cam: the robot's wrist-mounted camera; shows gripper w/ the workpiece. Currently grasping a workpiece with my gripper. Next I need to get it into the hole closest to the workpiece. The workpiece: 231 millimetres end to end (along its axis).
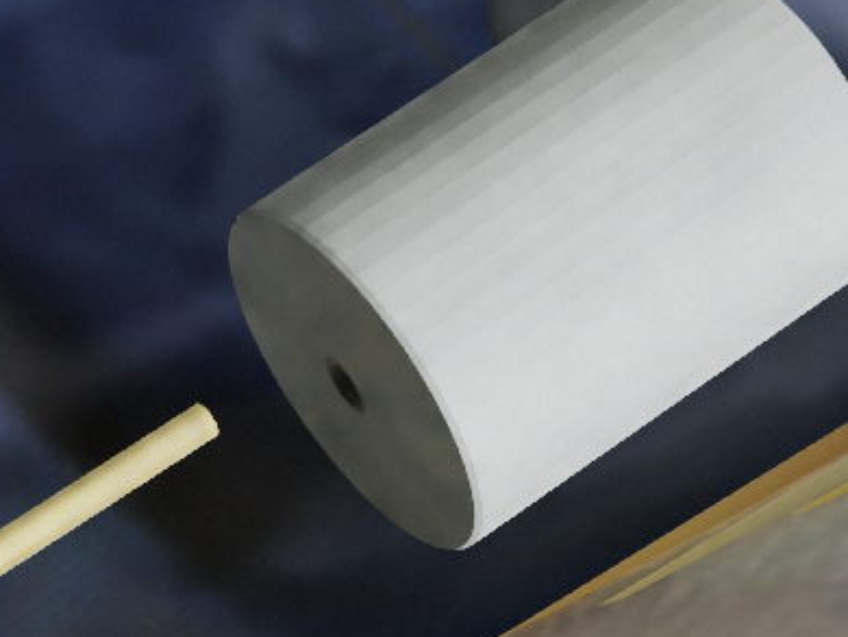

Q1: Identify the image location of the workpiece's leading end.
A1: (207, 419)
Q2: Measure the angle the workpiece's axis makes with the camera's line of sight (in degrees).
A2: 72°
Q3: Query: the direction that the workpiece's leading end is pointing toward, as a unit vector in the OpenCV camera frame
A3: [0.82, -0.54, 0.20]
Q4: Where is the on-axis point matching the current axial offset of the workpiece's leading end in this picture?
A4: (242, 454)
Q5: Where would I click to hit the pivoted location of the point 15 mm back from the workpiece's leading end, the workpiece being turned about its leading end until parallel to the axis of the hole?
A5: (85, 500)
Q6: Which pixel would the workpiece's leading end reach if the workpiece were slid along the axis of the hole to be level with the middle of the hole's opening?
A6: (307, 352)
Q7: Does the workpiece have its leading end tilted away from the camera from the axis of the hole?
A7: Yes
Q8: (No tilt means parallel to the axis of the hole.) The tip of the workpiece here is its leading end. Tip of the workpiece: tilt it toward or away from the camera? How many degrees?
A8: Toward, 5°
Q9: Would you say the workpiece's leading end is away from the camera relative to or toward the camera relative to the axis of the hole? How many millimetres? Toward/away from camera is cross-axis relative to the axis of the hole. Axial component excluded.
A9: Away, 4 mm
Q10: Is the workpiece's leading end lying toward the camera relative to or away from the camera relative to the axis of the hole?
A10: Away
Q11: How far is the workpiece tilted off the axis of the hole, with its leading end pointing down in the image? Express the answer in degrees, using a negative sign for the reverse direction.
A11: 0
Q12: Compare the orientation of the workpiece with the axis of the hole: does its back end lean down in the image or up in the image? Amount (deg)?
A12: 0°
